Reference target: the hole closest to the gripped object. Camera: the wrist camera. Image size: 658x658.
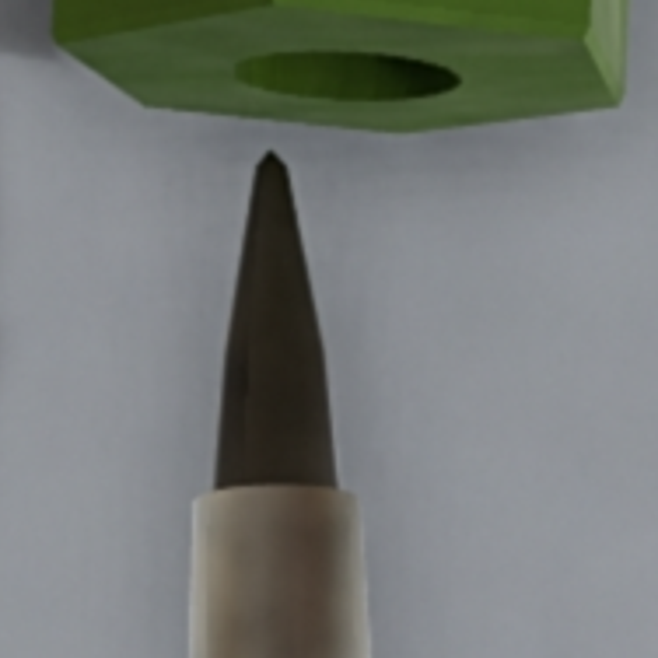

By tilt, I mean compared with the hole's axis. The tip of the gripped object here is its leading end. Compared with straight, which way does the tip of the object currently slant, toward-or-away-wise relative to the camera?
Away from the camera

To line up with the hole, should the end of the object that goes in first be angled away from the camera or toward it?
toward

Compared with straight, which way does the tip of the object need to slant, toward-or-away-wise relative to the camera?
Toward the camera

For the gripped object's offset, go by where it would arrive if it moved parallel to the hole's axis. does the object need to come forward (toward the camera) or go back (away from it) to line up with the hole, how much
forward, 4 mm

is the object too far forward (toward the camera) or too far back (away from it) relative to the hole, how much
too far back, 4 mm

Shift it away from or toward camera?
Toward

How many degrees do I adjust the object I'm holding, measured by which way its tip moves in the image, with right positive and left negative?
4°

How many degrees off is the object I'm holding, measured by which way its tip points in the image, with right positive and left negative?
-4°

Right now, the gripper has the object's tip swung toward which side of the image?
Left

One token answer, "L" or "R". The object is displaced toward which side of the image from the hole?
L

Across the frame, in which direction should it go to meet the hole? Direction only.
right

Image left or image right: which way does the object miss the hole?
Image left
